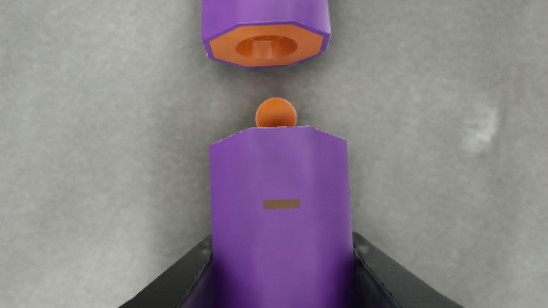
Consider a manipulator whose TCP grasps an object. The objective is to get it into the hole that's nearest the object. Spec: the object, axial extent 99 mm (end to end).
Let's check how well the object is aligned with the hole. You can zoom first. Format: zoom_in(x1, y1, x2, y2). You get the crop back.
zoom_in(210, 0, 500, 290)
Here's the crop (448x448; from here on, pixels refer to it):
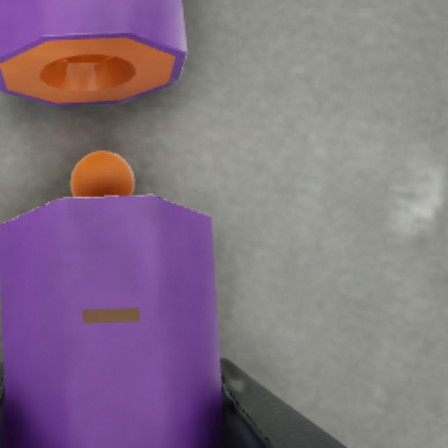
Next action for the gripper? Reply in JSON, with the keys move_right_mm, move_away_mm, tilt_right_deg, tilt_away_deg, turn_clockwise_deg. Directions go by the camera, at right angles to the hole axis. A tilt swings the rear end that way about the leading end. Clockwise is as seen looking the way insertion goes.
{"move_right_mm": -1.6, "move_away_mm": 0.7, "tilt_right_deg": 0, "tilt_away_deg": 11, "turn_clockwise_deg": 0}
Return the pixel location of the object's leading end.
[101, 154]
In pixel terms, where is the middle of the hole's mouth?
[87, 73]
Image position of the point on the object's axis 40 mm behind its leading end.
[111, 384]
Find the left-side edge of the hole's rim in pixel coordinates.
[40, 75]
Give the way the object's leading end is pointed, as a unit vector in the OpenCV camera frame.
[-0.04, -0.94, 0.34]
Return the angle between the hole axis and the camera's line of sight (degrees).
70 deg
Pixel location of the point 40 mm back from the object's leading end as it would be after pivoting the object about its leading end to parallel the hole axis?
[112, 387]
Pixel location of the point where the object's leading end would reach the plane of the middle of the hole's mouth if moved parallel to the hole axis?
[97, 71]
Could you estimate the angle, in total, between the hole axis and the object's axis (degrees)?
11 deg
